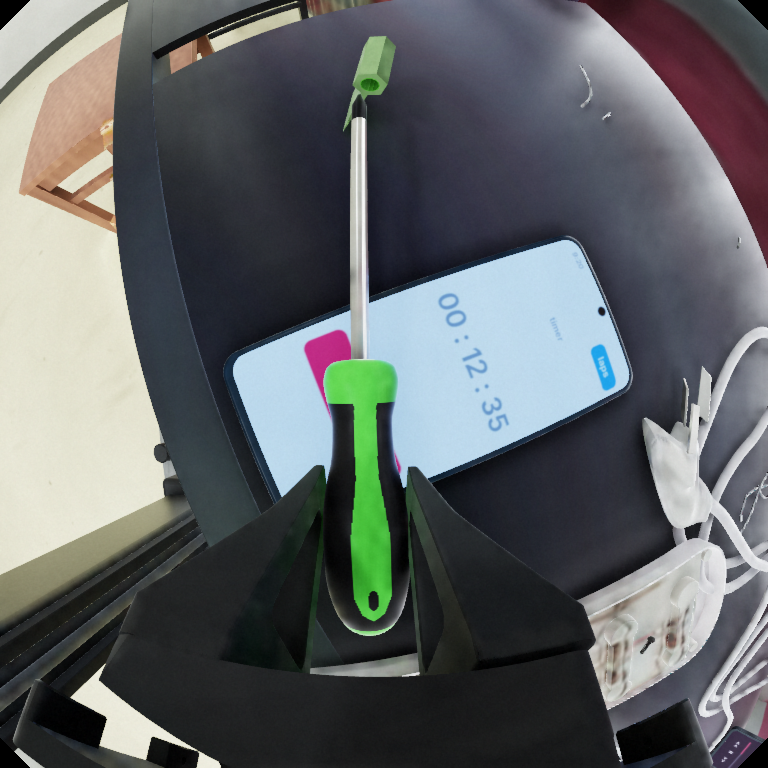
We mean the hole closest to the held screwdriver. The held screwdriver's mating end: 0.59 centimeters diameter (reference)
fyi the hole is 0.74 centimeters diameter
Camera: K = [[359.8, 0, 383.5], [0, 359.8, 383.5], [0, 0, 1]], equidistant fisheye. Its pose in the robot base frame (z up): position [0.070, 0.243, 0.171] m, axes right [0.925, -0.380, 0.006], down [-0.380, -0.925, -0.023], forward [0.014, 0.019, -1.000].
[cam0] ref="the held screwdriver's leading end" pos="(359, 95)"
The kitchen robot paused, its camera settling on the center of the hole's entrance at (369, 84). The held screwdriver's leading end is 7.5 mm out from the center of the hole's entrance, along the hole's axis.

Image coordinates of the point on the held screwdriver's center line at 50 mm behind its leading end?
(358, 193)
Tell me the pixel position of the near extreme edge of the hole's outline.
(371, 78)
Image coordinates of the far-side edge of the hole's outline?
(368, 90)
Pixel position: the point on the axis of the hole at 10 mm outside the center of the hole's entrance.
(366, 99)
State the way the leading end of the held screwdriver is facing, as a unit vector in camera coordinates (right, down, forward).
[-0.02, -1.00, 0.01]
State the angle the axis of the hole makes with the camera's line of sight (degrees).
42°
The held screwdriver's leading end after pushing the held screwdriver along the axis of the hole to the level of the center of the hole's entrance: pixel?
(362, 84)
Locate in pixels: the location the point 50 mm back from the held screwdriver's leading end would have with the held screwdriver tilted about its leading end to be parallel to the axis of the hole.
(336, 192)
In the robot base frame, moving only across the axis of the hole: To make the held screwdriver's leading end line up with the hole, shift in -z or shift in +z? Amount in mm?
-z, 0.3 mm
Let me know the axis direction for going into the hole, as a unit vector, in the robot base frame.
[0.49, 0.87, 0.00]
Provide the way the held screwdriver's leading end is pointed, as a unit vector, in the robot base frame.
[0.36, 0.93, 0.01]
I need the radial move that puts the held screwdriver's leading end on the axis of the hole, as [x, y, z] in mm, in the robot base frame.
[2.7, -1.5, -0.3]
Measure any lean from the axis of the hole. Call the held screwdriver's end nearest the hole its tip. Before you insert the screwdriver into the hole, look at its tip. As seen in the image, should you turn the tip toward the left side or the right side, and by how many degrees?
The right side, 8 degrees
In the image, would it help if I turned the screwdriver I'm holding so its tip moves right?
Yes
